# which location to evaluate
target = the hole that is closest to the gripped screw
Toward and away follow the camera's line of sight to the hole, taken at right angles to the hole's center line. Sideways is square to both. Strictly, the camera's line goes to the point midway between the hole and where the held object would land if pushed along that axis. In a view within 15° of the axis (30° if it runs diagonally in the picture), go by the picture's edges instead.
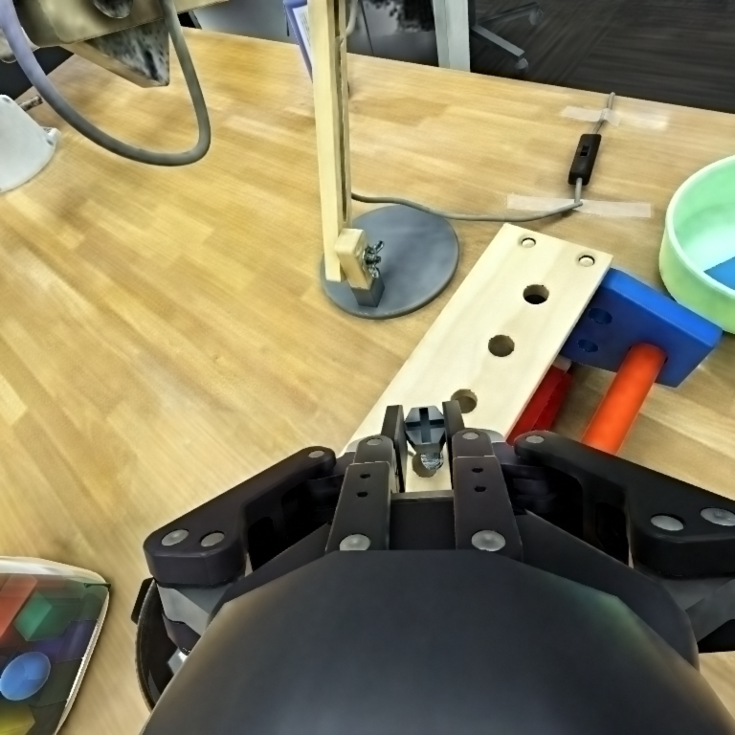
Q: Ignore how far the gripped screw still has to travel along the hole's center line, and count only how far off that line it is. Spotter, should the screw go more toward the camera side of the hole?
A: No

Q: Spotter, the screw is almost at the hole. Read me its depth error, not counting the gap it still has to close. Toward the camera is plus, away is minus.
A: +3 mm
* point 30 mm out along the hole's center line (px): (417, 446)
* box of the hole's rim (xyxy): [411, 449, 439, 477]

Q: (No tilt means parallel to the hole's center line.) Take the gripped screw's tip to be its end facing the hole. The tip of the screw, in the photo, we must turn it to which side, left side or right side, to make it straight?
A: right

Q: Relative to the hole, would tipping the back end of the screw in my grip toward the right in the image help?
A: No

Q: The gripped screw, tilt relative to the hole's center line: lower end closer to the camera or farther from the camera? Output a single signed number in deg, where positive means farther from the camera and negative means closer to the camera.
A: -2

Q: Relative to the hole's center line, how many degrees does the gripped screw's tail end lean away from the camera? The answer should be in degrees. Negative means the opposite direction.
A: +2
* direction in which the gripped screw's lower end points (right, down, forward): [0.20, 0.51, 0.84]
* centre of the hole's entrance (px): (425, 463)
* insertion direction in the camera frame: [0.25, 0.45, 0.86]

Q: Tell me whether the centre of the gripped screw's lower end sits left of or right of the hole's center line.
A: right
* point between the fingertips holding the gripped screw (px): (424, 425)
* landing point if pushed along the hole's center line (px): (434, 465)
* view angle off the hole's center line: 16°
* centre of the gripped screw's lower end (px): (433, 464)
